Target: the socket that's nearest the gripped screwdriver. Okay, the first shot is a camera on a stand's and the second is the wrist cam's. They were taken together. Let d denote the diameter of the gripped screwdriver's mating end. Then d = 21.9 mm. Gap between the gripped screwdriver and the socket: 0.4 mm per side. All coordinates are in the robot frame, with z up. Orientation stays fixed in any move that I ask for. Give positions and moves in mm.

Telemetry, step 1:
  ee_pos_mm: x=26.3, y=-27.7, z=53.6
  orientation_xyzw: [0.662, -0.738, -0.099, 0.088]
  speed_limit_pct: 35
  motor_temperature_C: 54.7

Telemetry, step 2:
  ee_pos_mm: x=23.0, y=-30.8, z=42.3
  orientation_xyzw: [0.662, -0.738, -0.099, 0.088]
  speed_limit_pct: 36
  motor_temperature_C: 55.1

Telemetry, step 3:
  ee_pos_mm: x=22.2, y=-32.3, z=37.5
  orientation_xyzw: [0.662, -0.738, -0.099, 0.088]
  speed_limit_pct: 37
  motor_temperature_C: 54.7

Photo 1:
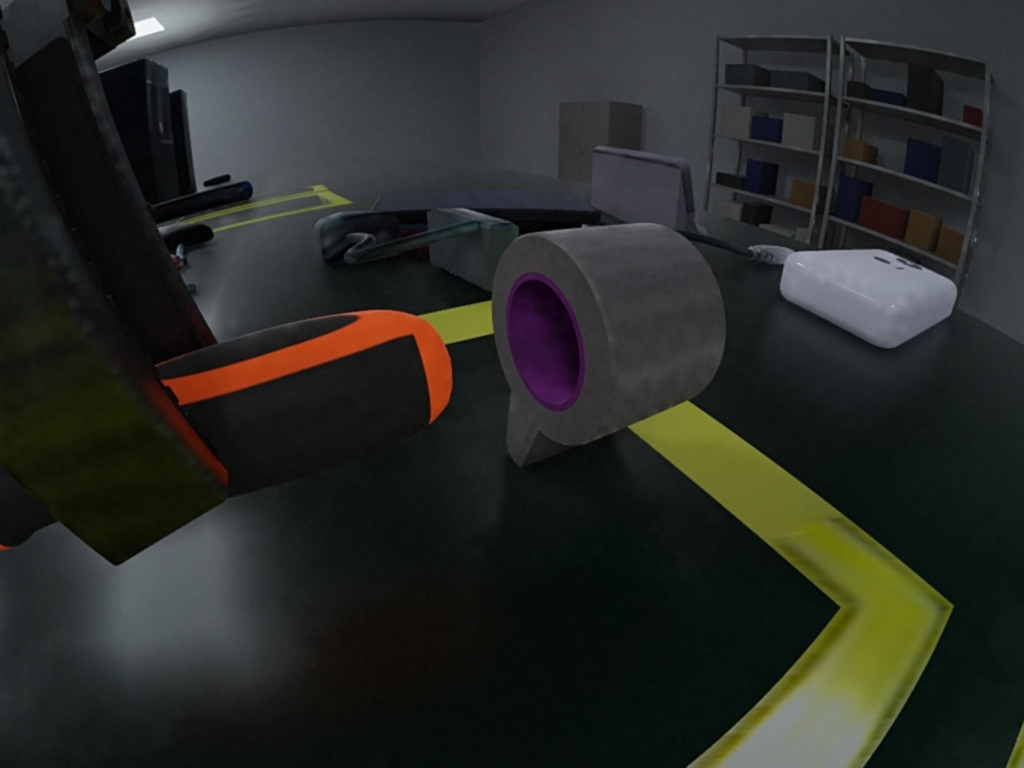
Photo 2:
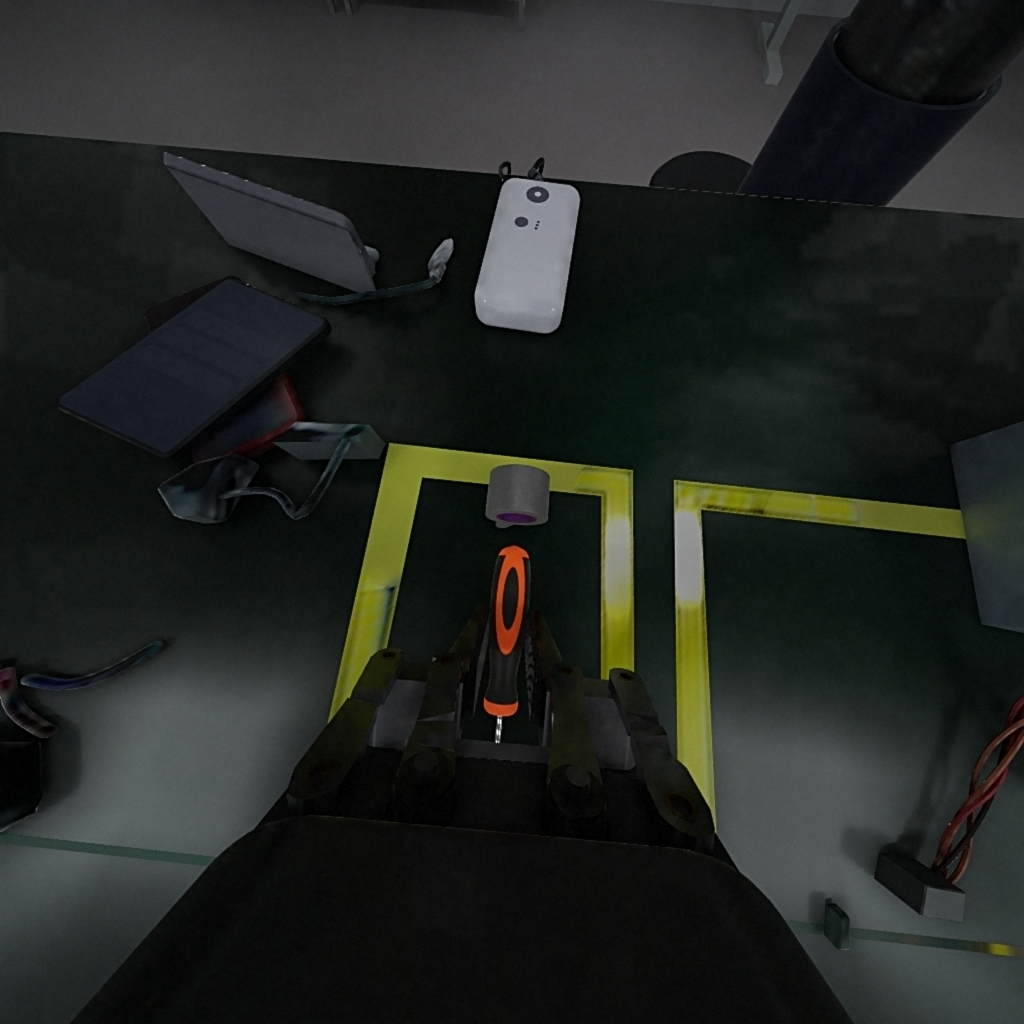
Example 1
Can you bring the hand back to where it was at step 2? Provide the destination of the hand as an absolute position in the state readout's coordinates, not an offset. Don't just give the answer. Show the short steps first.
Now at x=22.2, y=-32.3, z=37.5
Move by x=0.8, y=1.5, z=4.8
x: 22.2 + 0.8 = 23.0
y: -32.3 + 1.5 = -30.8
z: 37.5 + 4.8 = 42.3
Answer: x=23.0, y=-30.8, z=42.3
